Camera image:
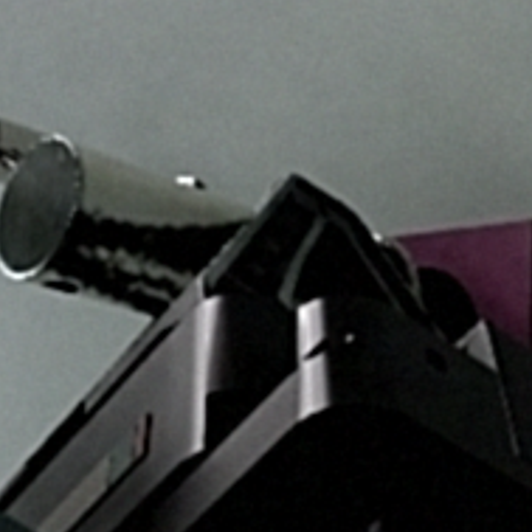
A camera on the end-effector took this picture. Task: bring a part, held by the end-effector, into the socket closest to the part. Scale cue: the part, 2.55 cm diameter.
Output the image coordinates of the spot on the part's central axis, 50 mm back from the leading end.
[121, 234]
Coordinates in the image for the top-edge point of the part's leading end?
[386, 237]
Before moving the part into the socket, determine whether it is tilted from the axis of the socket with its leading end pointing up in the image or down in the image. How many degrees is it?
Down, 1°
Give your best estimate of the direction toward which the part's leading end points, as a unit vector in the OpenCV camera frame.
[0.72, 0.29, 0.62]
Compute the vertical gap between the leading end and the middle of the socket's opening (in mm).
14.2 mm
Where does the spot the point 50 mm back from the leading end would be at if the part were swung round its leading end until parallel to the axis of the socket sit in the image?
[136, 243]
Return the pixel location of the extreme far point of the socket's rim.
[357, 326]
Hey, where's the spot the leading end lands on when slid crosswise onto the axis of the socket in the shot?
[361, 328]
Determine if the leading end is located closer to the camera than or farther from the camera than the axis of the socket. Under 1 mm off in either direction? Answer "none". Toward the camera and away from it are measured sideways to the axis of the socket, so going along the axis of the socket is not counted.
none
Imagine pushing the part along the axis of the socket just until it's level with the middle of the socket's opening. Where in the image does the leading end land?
[416, 327]
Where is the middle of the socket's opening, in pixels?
[414, 343]
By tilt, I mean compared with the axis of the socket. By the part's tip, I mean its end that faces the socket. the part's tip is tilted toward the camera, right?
yes
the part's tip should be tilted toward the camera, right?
no
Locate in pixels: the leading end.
[364, 312]
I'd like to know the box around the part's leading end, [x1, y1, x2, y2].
[309, 236, 423, 389]
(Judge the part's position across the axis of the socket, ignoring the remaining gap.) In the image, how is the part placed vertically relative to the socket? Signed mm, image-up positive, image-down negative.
+2.7 mm
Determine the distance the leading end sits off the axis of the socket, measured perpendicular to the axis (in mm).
2.7 mm
